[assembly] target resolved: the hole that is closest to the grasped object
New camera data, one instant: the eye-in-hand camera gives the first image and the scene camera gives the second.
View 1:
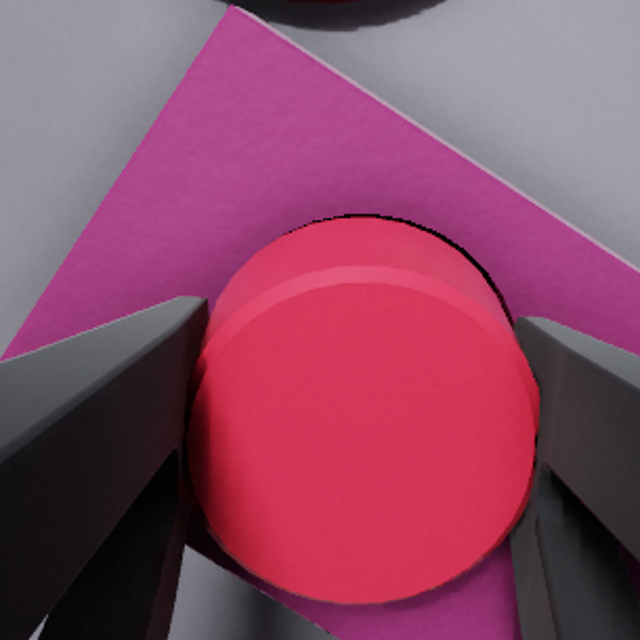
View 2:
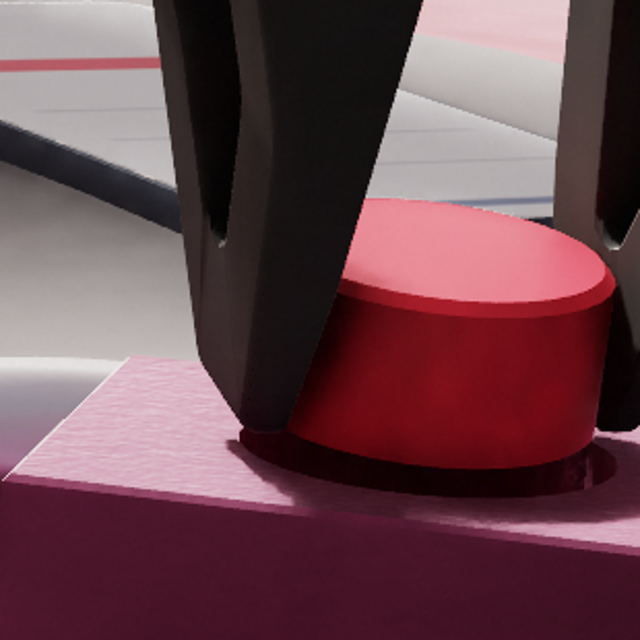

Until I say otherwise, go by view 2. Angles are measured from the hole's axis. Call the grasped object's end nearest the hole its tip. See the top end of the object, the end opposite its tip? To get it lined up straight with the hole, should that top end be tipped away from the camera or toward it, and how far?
Away from the camera, 5.3 degrees.

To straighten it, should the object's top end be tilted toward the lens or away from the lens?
Away from the lens, 5.3 degrees.

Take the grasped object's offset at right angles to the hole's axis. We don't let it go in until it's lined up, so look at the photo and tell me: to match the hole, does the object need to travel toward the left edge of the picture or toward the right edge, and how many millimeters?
Toward the right edge, 1.2 mm

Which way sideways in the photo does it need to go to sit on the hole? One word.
right

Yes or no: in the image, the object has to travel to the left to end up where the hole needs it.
No

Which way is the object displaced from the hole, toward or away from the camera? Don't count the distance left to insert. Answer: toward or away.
away

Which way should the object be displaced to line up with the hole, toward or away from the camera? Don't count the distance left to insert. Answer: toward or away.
toward

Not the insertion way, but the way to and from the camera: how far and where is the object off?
1.3 mm too far from the camera

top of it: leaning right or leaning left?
right
